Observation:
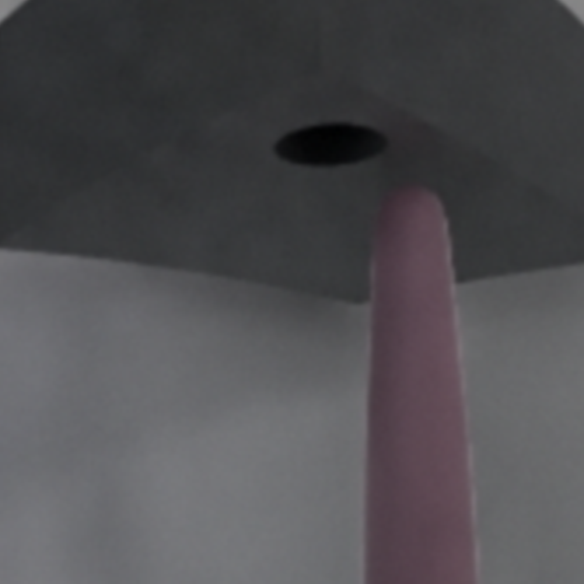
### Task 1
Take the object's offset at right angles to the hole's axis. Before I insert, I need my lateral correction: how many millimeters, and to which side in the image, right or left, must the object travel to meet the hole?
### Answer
6 mm, left

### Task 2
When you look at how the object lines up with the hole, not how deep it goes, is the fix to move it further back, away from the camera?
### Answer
No

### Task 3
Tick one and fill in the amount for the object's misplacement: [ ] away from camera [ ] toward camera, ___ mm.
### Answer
Away from camera, 4 mm

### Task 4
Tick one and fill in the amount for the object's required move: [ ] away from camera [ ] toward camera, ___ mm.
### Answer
Toward camera, 4 mm
